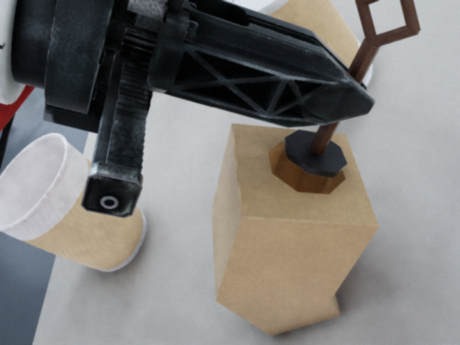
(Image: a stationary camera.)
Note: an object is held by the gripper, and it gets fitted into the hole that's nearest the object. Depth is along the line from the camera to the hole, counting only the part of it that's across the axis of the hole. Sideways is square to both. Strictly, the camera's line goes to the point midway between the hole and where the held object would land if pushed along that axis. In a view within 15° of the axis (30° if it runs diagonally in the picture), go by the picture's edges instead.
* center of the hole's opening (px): (306, 164)
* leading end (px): (313, 155)
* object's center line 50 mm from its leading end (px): (374, 38)
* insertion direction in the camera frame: [-0.18, 0.69, 0.70]
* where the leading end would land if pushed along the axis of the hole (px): (310, 163)

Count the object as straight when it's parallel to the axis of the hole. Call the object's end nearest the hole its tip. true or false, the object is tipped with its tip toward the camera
true

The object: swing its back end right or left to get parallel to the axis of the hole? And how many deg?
left, 3.9 degrees
